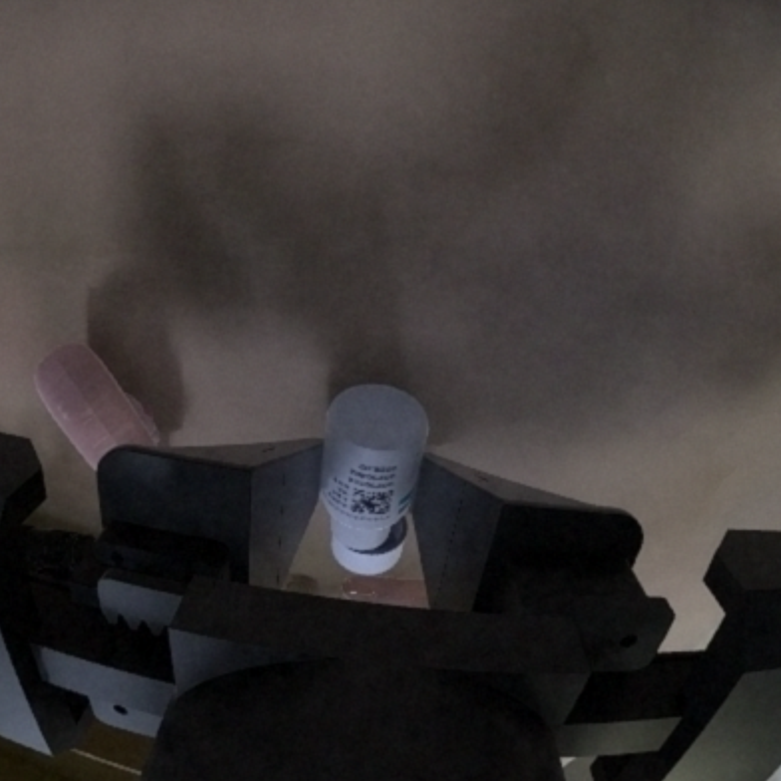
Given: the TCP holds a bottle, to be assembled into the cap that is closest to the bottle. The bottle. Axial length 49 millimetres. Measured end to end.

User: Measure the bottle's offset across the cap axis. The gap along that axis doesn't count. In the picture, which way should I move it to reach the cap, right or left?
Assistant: right
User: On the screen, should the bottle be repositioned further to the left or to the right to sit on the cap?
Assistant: It should be repositioned further to the right.
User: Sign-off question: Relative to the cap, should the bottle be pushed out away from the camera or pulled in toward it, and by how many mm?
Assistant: Out away from the camera, 2 mm
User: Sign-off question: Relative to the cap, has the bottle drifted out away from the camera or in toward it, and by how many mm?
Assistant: In toward the camera, 2 mm
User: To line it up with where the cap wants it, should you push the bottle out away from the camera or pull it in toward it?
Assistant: Push out
